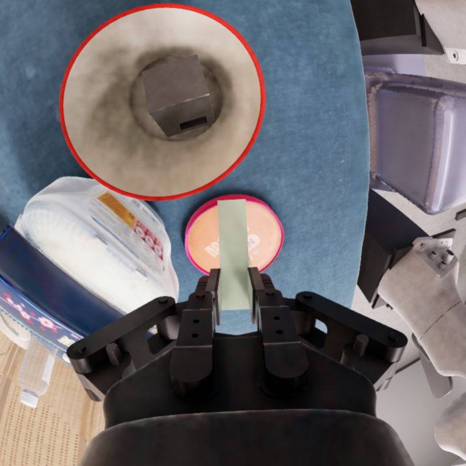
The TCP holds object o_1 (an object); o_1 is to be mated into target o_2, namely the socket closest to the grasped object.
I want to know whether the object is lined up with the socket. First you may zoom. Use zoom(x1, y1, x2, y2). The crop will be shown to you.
zoom(80, 50, 330, 300)
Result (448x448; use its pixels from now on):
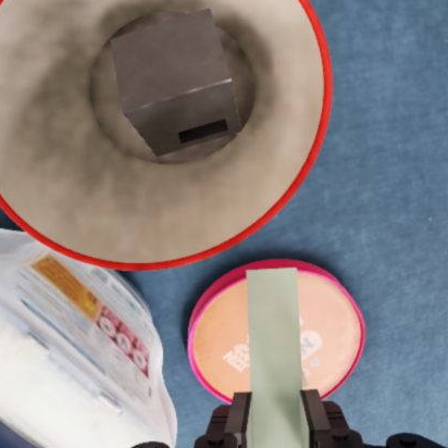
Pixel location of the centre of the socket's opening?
(202, 131)
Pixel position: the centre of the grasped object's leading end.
(271, 271)
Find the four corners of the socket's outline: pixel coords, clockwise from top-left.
(174, 133), (225, 118), (228, 130), (180, 144)
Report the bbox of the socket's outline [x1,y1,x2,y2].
[174, 118, 228, 144]
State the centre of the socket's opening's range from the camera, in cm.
18.7 cm
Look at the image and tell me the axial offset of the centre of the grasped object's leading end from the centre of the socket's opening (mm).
66 mm
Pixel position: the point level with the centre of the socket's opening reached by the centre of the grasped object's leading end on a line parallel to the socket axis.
(230, 123)
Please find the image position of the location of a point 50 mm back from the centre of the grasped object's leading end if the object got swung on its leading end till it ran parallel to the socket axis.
(305, 393)
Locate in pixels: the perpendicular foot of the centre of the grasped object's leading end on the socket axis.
(241, 279)
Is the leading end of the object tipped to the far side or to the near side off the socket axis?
far side
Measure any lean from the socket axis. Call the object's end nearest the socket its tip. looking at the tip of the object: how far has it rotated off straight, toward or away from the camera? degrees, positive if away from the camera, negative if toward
+7°
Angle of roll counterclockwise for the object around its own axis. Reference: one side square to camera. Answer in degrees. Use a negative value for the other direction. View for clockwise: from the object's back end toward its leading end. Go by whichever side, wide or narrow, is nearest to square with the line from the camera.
2
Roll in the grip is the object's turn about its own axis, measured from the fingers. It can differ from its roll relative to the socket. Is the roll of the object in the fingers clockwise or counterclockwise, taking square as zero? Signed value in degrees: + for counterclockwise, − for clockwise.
2
